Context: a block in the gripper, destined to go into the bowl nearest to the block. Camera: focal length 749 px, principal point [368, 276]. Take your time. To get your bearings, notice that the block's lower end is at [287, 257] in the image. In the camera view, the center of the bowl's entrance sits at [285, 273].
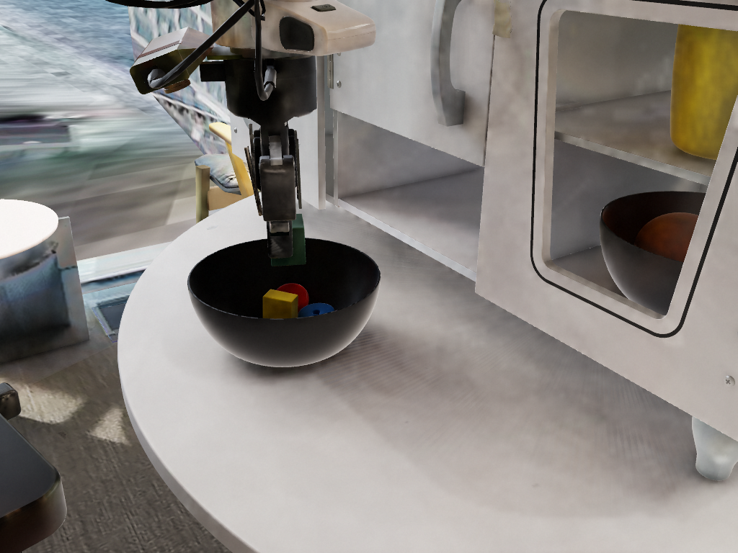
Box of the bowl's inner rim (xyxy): [189, 237, 378, 318]
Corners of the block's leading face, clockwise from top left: [270, 250], [303, 248], [306, 264], [271, 266]
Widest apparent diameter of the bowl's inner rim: 189 px
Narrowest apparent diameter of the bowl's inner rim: 80 px
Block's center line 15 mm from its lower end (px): [287, 242]
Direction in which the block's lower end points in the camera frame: [0.00, 0.91, 0.42]
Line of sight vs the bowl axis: 64.8°
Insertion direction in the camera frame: [-0.01, 0.90, 0.43]

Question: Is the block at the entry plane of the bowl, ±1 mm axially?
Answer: No
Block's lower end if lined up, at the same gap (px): [284, 267]
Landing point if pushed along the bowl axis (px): [288, 263]
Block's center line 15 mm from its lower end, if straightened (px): [287, 242]

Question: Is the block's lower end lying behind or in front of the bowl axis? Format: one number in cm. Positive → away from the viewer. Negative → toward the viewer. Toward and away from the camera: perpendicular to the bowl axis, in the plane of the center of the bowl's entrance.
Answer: 2.22

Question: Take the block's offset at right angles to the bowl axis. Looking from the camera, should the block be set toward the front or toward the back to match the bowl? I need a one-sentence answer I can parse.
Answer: It should be set toward the front.
